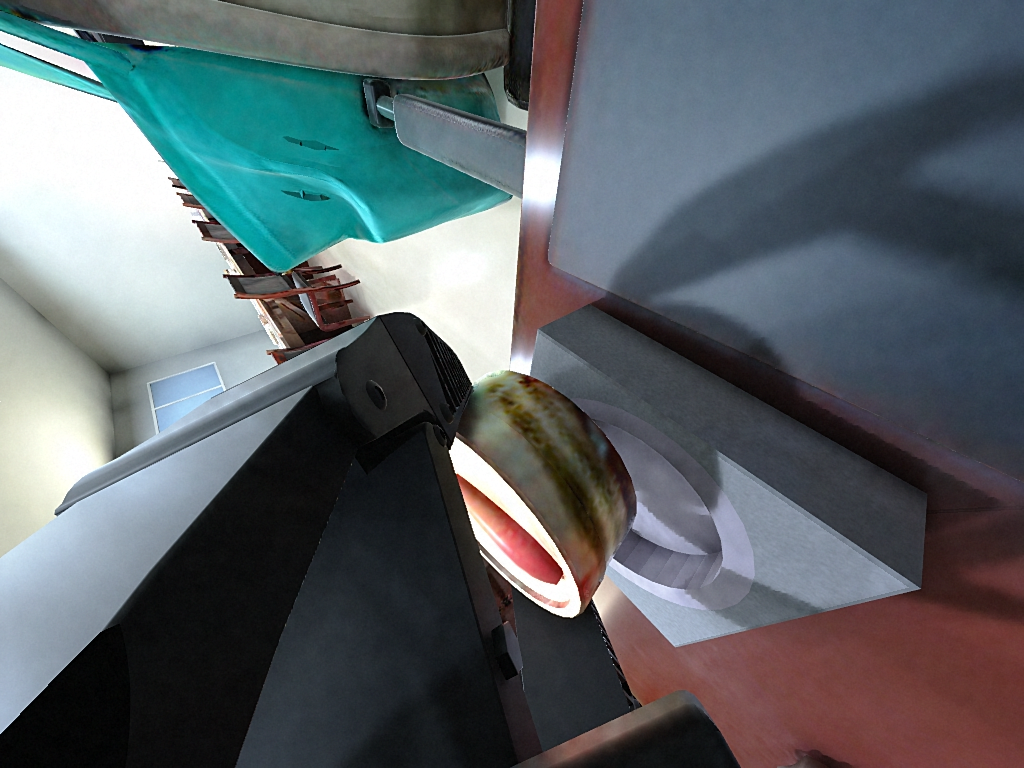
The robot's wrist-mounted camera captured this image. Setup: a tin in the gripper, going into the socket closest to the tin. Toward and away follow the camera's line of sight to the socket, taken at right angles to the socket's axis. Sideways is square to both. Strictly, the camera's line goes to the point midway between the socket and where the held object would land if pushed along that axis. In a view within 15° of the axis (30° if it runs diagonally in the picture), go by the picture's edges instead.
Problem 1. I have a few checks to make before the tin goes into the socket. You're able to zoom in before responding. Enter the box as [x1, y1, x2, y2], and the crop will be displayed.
[350, 130, 860, 640]
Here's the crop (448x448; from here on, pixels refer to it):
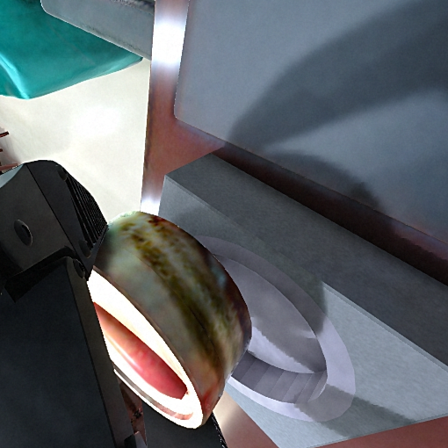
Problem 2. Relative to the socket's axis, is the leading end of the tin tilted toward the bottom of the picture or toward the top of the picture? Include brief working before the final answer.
Leading end at [168, 286]
30 mm back along its center line: [119, 335]
If it were straight, that would be at [114, 329]
The difference has a component of 7.9 px toward the bottom of the picture
At about 2.67 px/mm, that's 7.9 / 2.67 = 3.0 mm
Its rear end leans asin(3.0 / 30) = 6° that way, so its leading end points toward the top of the picture
So: Up
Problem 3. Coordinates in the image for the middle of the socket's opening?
[230, 326]
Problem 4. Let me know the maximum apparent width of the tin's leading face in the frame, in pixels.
185 px
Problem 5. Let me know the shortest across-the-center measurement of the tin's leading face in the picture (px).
90 px
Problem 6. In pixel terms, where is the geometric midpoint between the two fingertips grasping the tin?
[125, 298]
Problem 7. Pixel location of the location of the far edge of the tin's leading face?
[148, 314]
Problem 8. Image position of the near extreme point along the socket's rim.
[282, 293]
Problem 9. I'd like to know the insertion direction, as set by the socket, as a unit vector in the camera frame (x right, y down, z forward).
[0.74, -0.43, 0.52]
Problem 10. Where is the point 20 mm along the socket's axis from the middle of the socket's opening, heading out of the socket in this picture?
[204, 356]
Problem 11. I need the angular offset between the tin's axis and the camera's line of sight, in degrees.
61°
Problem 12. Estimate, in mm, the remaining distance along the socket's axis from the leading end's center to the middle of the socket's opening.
16.3 mm
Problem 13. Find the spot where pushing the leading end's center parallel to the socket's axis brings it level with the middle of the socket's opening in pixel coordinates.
[191, 267]
